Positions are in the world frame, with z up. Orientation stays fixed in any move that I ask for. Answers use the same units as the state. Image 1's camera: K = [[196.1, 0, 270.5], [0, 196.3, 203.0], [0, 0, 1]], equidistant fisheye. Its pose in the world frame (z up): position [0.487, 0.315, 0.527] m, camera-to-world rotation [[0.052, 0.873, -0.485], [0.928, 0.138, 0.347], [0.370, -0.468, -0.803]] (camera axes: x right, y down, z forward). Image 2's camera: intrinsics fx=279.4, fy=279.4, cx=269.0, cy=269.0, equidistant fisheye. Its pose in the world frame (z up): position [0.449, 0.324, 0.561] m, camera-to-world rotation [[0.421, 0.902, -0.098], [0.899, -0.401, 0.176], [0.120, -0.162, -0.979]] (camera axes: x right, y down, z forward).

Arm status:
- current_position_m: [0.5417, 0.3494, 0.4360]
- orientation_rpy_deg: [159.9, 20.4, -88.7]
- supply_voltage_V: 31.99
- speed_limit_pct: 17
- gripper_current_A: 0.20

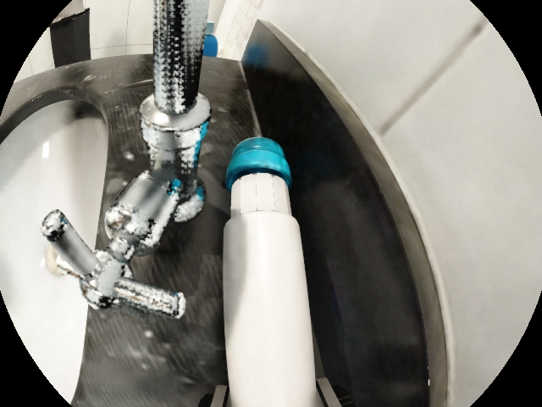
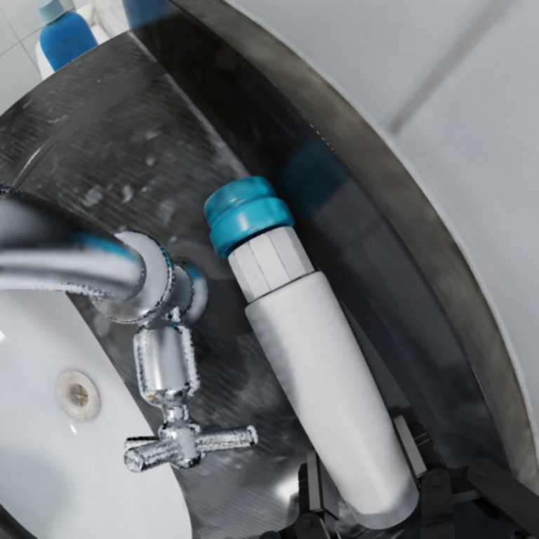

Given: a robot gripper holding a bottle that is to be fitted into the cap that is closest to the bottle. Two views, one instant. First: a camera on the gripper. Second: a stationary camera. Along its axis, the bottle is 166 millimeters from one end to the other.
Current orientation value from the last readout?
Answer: [159.9, 20.4, -88.7]
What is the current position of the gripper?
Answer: [0.5417, 0.3494, 0.4360]
